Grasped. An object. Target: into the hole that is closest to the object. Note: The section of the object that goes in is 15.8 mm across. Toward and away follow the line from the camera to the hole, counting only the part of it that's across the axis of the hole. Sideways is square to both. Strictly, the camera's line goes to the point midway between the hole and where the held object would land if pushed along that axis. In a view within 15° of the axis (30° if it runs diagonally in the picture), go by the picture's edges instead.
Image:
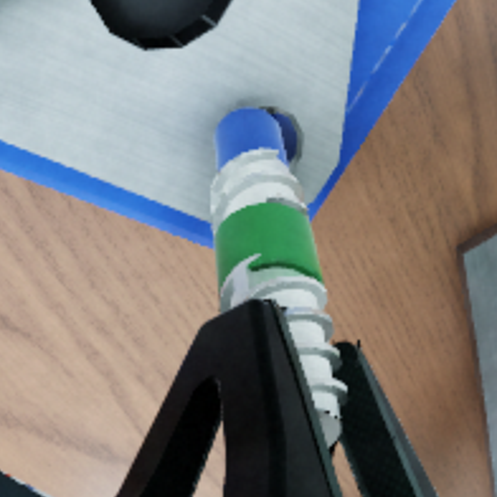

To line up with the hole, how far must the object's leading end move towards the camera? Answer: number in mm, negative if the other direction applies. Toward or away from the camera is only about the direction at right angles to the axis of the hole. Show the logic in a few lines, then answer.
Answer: Leading end at [246, 129], hole at [261, 150]
Gap along the axis ≈ 4.1 mm
Pushed straight in, it lands at [240, 122]
Its miss has a component of 34.2 px closer to the camera
Scale that way ≈ 3.4 px/mm
Offset = 34.2 / 3.4 = 10.1 mm
Answer: -10.1

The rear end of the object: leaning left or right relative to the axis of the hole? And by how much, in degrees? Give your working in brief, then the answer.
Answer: Leading end at [246, 129]
50 mm back along its center line: [269, 278]
If it were straight, that would be at [345, 229]
The difference has a component of 89.6 px left
At about 5.26 px/mm, that's 89.6 / 5.26 = 17.0 mm
Its rear end leans asin(17.0 / 50) = 20° that way, so its leading end points right
Answer: Left, 20°

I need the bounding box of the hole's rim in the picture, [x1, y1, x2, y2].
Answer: [219, 108, 301, 190]

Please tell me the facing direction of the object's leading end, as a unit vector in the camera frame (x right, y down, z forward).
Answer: [-0.11, -0.72, 0.69]

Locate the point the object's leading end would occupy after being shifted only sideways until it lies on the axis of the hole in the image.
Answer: [267, 156]
